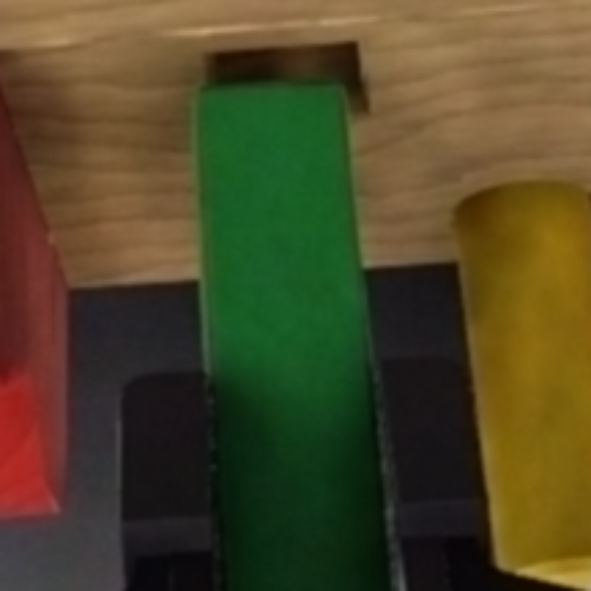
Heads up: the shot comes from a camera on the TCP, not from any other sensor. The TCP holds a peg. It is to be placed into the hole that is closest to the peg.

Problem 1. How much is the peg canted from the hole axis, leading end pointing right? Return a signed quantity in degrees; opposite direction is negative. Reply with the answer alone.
-1

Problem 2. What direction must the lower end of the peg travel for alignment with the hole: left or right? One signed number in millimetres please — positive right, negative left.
2.4

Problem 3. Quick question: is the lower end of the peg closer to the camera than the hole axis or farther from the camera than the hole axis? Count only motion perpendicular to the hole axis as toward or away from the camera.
farther

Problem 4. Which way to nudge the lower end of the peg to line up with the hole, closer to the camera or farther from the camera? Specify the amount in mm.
2.2 mm closer

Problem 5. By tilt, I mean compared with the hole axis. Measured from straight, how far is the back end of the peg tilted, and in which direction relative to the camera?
6°, away from the camera

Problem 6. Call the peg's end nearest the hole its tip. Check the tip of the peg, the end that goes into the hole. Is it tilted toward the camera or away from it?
Toward the camera

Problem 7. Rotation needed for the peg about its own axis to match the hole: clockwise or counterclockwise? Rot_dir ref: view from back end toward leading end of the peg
counterclockwise

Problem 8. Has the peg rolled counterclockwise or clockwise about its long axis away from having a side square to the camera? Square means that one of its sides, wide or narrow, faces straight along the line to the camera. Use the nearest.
clockwise
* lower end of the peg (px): (266, 107)
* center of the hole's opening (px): (288, 85)
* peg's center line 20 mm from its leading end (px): (281, 304)
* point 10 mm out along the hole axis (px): (294, 177)
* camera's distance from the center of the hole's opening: 20.8 cm
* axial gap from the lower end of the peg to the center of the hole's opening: 1.1 mm
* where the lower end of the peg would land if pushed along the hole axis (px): (265, 97)
